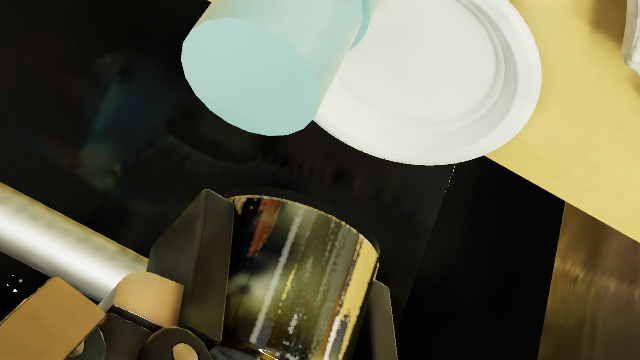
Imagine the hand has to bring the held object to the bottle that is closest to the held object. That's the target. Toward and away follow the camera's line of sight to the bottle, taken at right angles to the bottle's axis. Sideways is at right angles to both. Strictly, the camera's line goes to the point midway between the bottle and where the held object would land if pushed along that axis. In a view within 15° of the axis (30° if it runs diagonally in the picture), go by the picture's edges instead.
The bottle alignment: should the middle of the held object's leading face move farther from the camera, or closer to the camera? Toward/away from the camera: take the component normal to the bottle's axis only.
closer
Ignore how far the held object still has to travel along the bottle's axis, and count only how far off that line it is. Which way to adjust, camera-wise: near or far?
Near.
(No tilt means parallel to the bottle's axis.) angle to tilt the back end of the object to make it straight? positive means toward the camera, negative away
+9°
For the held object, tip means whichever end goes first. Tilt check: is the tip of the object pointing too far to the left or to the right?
left
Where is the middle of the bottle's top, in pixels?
[248, 81]
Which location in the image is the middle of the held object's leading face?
[299, 229]
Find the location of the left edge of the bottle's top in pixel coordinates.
[181, 45]
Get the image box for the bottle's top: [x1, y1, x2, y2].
[180, 19, 319, 136]
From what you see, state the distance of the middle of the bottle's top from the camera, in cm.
16.6 cm
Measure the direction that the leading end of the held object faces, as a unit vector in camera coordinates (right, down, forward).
[0.30, -0.83, 0.47]
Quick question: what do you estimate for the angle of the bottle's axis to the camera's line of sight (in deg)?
48°
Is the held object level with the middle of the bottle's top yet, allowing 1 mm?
no
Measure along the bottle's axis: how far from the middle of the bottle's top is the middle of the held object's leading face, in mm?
17.8 mm
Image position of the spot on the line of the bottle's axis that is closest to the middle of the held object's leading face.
[214, 138]
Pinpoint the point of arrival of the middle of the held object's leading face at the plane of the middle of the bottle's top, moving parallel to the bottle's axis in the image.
[326, 171]
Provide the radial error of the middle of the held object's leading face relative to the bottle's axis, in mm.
28.8 mm
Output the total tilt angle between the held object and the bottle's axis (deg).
11°
